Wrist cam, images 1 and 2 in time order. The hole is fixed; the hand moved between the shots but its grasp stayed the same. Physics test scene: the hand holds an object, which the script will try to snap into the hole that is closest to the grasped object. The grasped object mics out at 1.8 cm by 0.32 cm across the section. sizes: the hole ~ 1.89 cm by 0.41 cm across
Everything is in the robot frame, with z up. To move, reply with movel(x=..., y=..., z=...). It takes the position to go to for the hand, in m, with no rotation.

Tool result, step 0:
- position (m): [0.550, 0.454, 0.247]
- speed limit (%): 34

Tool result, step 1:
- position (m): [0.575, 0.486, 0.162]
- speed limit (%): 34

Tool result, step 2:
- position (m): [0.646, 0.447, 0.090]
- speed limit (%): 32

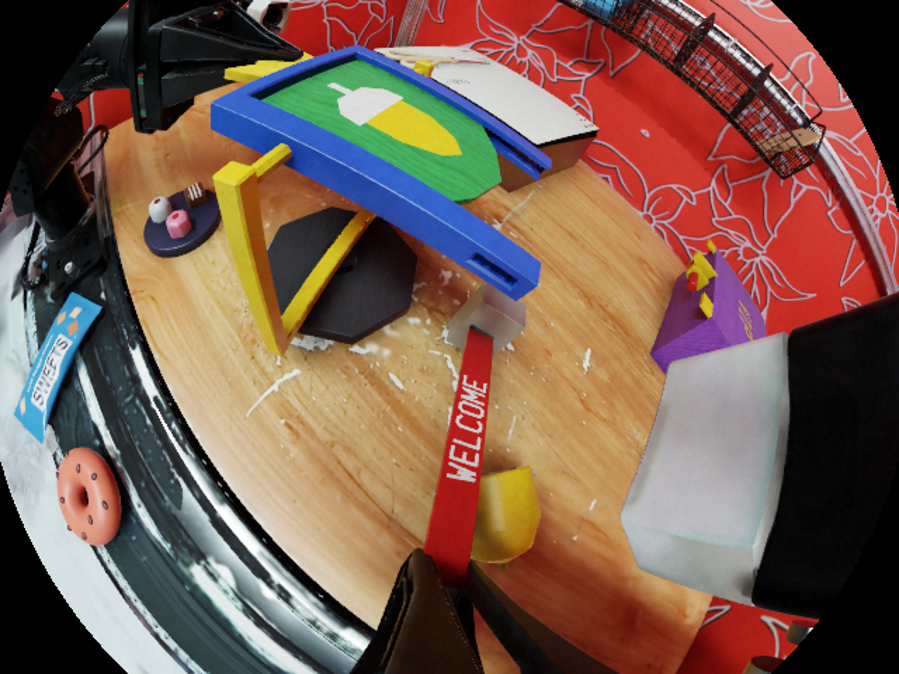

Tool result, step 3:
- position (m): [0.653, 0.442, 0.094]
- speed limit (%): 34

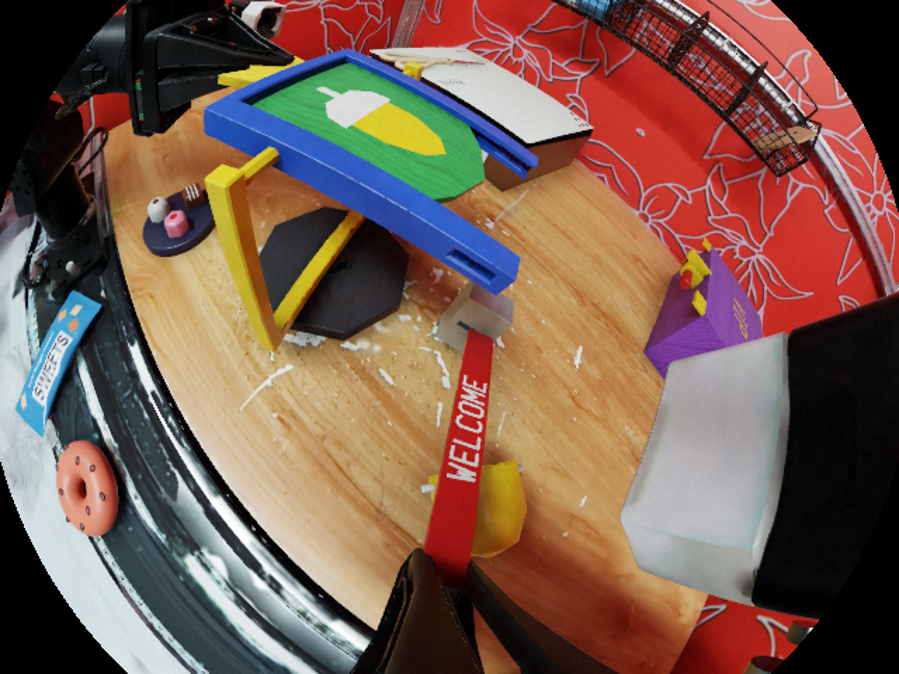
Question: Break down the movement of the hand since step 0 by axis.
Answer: [0.103, -0.012, -0.153]
